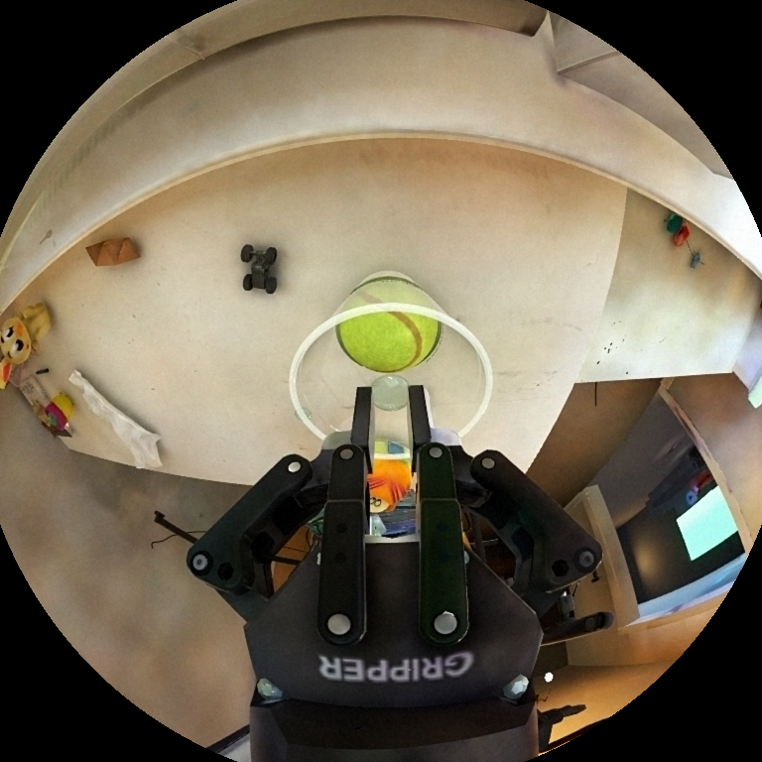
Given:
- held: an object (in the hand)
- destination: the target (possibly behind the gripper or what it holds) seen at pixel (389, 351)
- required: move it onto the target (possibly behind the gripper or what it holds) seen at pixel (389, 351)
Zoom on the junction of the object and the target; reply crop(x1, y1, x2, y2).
crop(340, 320, 440, 420)
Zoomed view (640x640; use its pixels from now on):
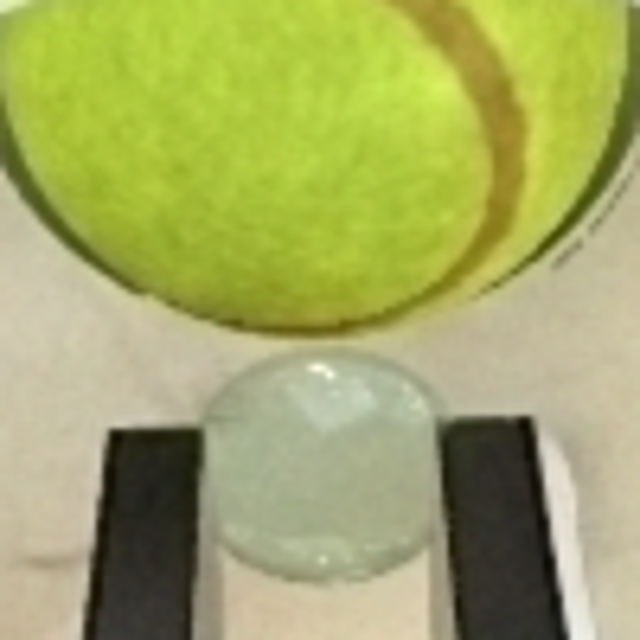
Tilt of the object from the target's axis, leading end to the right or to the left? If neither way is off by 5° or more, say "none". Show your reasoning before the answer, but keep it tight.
Leading end at (325, 445)
10 mm back along its center line: (326, 528)
If it were straight, that would be at (328, 539)
The difference has a component of 1.2 px to the left
At about 14.05 px/mm, that's 1.2 / 14.05 = 0.1 mm
Its back end leans asin(0.1 / 10) = 1° that way, so its leading end points to the right
Answer: none
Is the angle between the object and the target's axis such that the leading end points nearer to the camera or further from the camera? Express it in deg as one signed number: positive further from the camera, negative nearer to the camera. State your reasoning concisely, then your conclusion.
Leading end at (325, 445)
10 mm back along its center line: (326, 528)
If it were straight, that would be at (328, 539)
The difference has a component of 9.9 px nearer to the camera
At about 9.99 px/mm, that's 9.9 / 9.99 = 1.0 mm
Its back end leans asin(1.0 / 10) = 6° that way, so its leading end points further from the camera
Answer: 6
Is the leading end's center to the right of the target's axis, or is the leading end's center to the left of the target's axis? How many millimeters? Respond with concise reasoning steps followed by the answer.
Leading end at (325, 445), target at (318, 201)
Gap along the axis ≈ 30.4 mm
Pushed straight on, it lands at (316, 216)
Its miss has a component of 3.3 px to the left
Scale that way ≈ 11.32 px/mm
Offset = 3.3 / 11.32 = 0.3 mm
Answer: Left, 0.3 mm
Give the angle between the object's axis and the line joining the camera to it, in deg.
36°
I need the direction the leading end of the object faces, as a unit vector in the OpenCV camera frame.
[0.01, -0.56, 0.83]
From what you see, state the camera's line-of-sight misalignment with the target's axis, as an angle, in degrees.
34°
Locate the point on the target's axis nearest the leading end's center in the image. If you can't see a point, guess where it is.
(328, 430)
